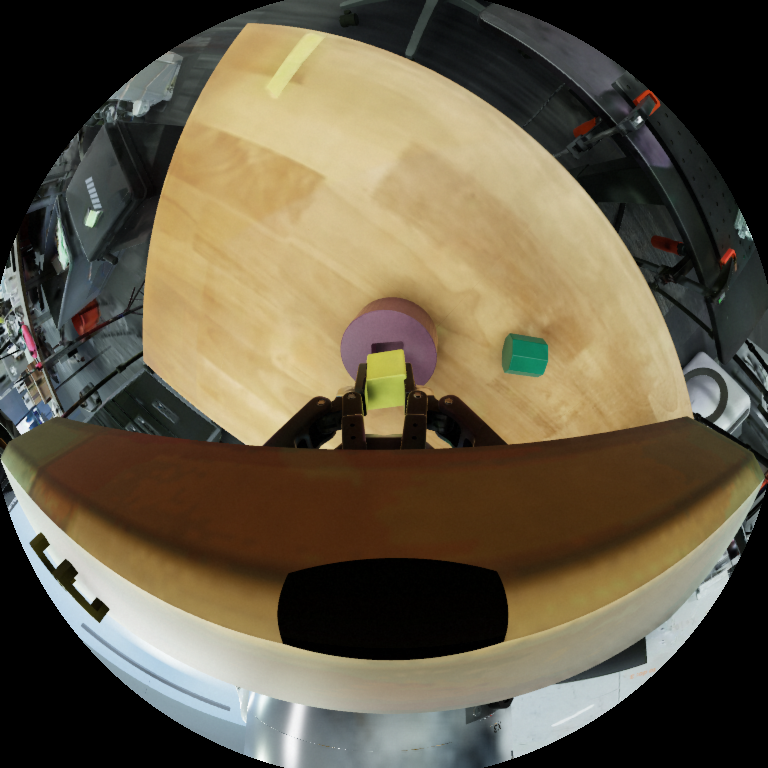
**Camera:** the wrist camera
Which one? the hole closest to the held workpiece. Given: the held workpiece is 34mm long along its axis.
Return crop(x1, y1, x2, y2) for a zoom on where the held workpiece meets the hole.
crop(340, 290, 450, 400)
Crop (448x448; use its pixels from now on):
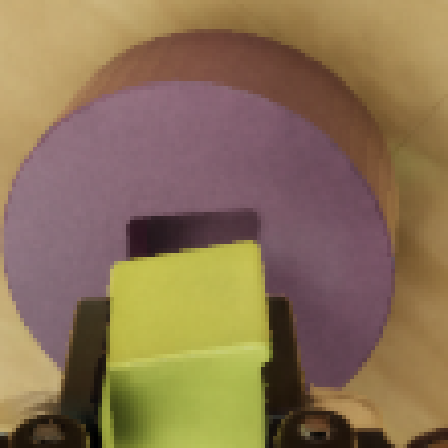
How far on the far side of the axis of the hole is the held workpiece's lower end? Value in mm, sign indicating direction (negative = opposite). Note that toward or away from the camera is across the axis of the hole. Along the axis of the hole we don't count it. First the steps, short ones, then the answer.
Leading end at (185, 311), hole at (192, 272)
Gap along the axis ≈ 34.8 mm
Pushed straight in, it lands at (213, 232)
Its miss has a component of 44.9 px closer to the camera
Scale that way ≈ 3.84 px/mm
Offset = 44.9 / 3.84 = 11.7 mm
Final answer: -11.7
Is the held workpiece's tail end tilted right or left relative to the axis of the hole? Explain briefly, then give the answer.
Leading end at (185, 311)
30 mm back along its center line: (185, 405)
If it were straight, that would be at (153, 399)
The difference has a component of 31.3 px right
At about 5.71 px/mm, that's 31.3 / 5.71 = 5.5 mm
Its tail end leans asin(5.5 / 30) = 11° that way, so its leading end points left
Final answer: Right
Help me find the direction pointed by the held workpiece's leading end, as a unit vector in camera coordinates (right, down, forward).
[0.01, -0.60, 0.80]
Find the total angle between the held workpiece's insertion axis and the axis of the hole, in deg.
11
